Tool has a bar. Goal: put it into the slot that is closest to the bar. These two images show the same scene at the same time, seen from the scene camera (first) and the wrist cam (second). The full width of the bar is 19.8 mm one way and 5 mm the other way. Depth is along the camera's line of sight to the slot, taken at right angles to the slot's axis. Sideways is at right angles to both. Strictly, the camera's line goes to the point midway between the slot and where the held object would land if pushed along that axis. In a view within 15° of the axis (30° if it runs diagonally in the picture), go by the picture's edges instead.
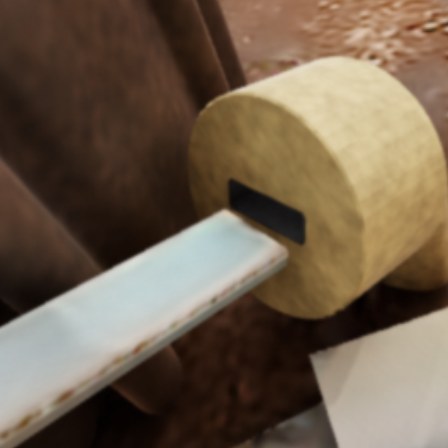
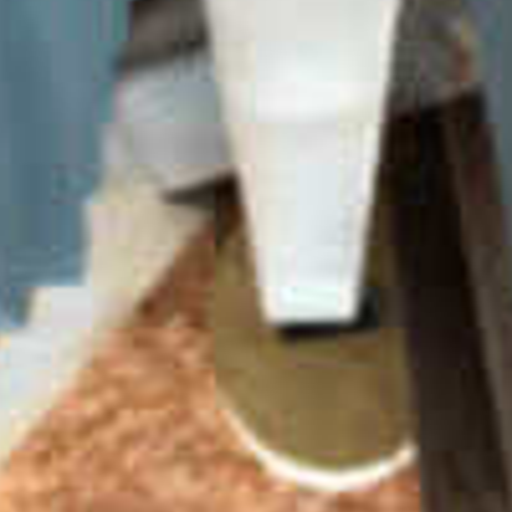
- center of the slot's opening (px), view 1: (265, 210)
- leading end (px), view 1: (253, 236)
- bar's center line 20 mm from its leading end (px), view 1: (184, 277)
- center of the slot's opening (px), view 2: (332, 313)
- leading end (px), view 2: (309, 306)
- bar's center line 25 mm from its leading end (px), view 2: (308, 283)
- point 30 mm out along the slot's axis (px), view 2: (336, 282)
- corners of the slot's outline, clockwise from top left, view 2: (279, 300), (378, 285), (385, 326), (284, 342)
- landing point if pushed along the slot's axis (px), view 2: (308, 315)
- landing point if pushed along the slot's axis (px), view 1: (281, 220)
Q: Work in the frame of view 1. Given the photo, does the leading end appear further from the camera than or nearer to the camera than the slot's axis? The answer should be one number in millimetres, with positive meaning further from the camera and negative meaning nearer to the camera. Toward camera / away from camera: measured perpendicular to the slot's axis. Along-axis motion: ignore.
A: -4
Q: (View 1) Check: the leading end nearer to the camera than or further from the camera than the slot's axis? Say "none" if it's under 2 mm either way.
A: nearer
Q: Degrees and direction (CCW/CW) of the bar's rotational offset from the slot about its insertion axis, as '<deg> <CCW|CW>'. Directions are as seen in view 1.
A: 7 CW
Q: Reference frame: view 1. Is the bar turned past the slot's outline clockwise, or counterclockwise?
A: clockwise
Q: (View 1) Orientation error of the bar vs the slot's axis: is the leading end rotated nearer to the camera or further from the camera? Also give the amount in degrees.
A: 2 deg further
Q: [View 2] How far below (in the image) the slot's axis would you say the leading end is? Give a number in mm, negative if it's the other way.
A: 0
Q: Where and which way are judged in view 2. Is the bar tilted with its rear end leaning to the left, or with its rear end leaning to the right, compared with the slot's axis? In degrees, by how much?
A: 1 deg left
